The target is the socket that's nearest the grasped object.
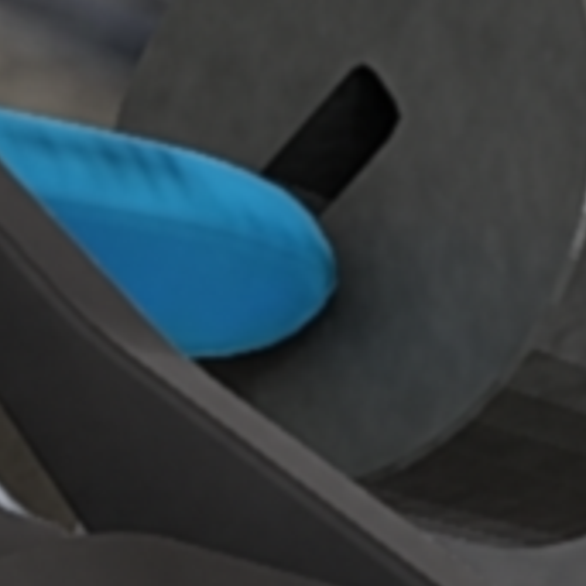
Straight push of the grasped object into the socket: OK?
No. Tilt the grasped object's tail end 4° toward the top of the picture and 7° away from the viewer, pivoting on its leading end. Roll it 4° anticlockwise, as seen from its tail end. Move the grasped object 12.2 mm toward the top of the picture and 4.2 mm away from the viewer. Then slide it straight in.
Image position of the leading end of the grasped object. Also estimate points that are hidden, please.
(300, 283)
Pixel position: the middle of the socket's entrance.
(324, 154)
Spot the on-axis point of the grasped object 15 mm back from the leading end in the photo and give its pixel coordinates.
(201, 262)
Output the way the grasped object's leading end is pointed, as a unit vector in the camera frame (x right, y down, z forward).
[0.58, 0.29, 0.76]
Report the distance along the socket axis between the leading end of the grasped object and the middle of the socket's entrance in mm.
1.2 mm
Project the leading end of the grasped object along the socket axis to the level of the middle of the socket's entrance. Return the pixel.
(308, 286)
